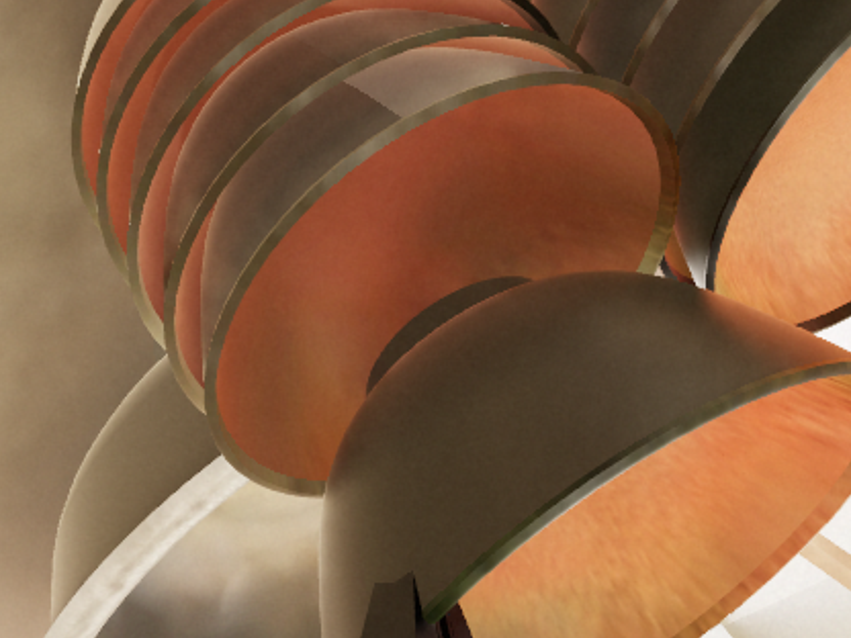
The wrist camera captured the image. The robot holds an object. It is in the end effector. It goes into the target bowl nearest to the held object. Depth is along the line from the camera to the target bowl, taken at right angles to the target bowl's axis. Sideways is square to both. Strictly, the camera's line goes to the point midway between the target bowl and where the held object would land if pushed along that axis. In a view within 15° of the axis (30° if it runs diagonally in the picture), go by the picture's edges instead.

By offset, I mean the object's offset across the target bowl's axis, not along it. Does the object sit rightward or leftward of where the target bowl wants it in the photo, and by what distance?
Leftward, 5.3 mm
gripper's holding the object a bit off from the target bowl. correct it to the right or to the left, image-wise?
to the right
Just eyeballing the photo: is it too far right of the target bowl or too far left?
It's too far left.
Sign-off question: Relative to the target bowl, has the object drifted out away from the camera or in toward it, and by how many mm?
Out away from the camera, 5.2 mm
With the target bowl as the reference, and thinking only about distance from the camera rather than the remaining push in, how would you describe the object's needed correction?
Closer to the camera
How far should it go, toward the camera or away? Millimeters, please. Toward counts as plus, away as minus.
+5.2 mm
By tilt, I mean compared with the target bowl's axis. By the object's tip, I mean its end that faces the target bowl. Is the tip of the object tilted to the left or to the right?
The tip is tilted to the right.
